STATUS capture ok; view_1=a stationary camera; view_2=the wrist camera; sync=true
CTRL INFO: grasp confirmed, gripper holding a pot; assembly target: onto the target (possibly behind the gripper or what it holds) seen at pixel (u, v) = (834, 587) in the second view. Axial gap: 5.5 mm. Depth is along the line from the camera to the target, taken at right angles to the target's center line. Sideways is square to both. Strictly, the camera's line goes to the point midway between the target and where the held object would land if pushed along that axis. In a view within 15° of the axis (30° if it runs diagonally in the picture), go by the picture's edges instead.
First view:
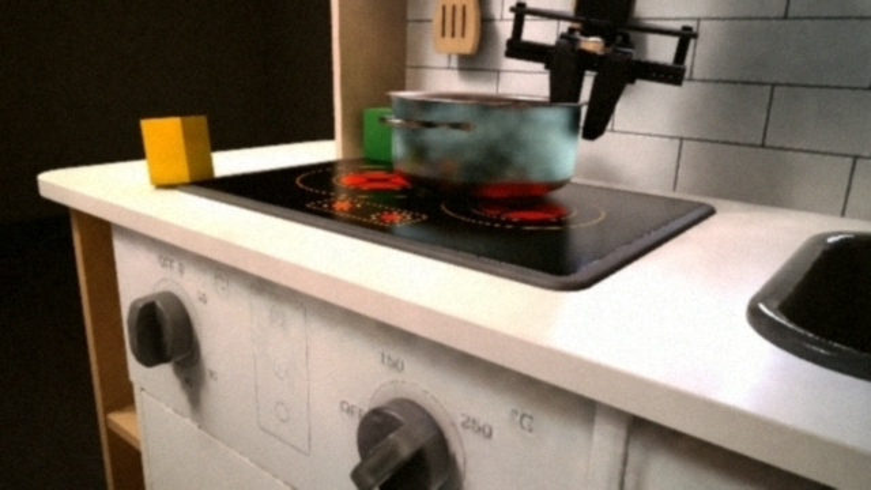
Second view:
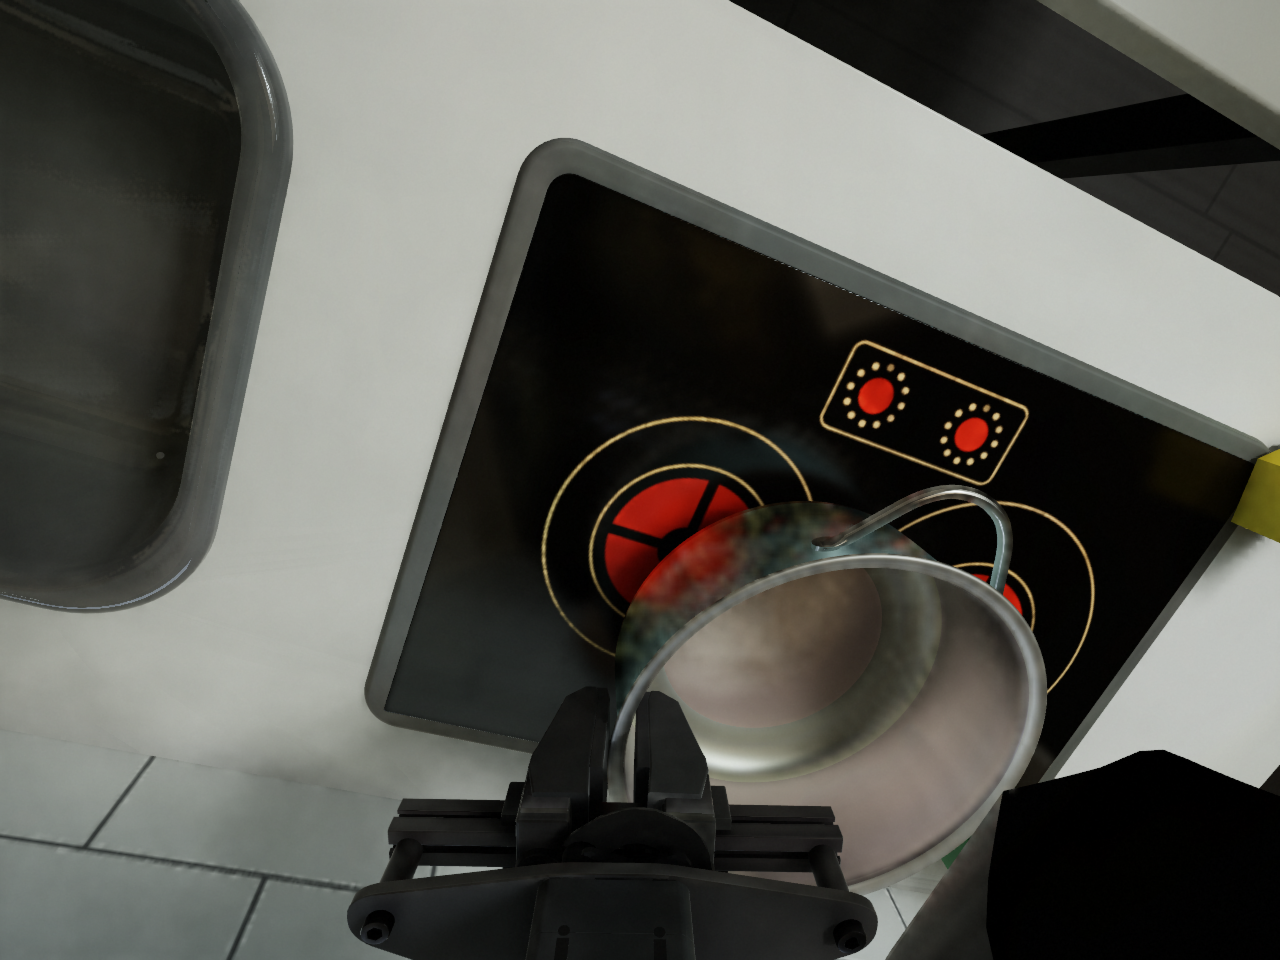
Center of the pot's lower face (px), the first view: x=481, y=183
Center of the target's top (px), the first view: x=439, y=193
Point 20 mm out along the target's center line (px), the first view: x=440, y=161
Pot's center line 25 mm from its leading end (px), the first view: x=483, y=143
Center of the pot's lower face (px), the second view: x=773, y=638
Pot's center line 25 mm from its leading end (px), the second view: x=797, y=686
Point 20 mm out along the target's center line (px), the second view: x=859, y=619
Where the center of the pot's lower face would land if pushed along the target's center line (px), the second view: x=768, y=628
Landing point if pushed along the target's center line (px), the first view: x=480, y=191

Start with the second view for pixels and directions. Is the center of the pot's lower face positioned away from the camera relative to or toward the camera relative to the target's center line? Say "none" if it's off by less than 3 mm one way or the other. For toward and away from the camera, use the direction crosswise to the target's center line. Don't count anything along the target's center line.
none

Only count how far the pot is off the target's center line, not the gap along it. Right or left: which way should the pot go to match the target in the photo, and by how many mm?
Right, 27.2 mm

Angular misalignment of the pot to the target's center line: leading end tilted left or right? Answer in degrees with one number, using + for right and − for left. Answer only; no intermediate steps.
+1

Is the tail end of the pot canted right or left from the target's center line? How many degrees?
Left, 1 deg
